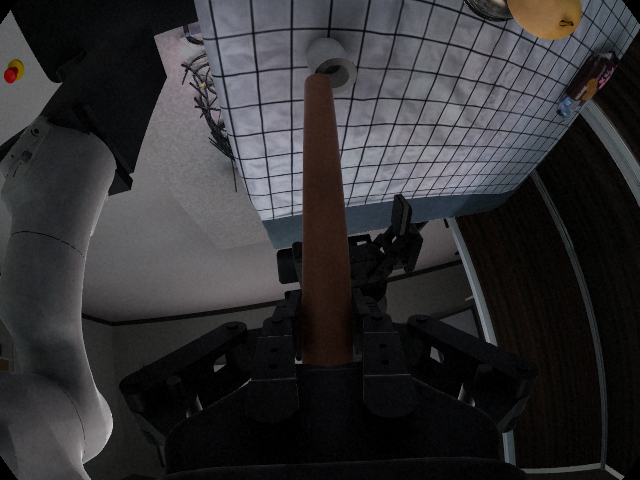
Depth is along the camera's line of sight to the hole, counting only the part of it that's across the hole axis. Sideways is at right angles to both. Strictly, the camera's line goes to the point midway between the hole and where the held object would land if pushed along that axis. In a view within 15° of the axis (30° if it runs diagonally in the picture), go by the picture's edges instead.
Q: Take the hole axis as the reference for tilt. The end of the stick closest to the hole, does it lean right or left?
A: It leans right.
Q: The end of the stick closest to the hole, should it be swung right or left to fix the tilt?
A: It should be swung left.
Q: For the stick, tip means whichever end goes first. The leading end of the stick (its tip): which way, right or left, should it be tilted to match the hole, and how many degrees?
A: Left, 9°
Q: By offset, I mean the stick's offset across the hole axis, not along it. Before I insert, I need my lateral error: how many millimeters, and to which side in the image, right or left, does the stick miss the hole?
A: 18.5 mm, left
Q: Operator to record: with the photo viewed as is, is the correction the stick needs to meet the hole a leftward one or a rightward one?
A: Rightward
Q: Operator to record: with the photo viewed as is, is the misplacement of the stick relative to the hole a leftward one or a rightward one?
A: Leftward
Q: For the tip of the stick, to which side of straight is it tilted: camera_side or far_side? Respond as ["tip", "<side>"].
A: ["tip", "far_side"]
